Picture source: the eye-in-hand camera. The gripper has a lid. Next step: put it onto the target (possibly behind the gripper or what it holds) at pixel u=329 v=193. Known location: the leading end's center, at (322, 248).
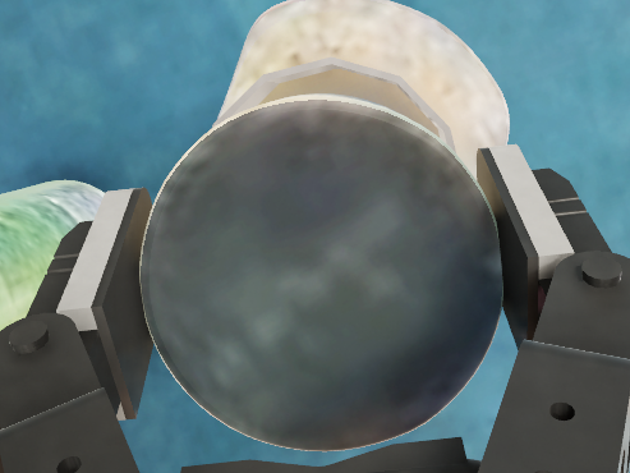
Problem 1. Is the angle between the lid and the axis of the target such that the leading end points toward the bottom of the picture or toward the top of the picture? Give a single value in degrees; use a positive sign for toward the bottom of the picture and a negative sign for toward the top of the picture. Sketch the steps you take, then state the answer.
Leading end at (322, 248)
20 mm back along its center line: (321, 273)
If it were straight, that would be at (313, 269)
The difference has a component of 4.3 px toward the bottom of the picture
At about 5.75 px/mm, that's 4.3 / 5.75 = 0.7 mm
Its tail end leans asin(0.7 / 20) = 2° that way, so its leading end points toward the top of the picture
Answer: -2
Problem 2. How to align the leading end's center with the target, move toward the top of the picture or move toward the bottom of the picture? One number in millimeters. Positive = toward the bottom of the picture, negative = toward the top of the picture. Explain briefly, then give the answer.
Leading end at (322, 248), target at (329, 193)
Gap along the axis ≈ 6.9 mm
Pushed straight on, it lands at (325, 242)
Its miss has a component of 48.9 px toward the bottom of the picture
Scale that way ≈ 4.87 px/mm
Offset = 48.9 / 4.87 = 10.0 mm
Answer: -10.0
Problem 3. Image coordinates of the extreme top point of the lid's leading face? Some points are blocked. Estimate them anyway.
(322, 92)
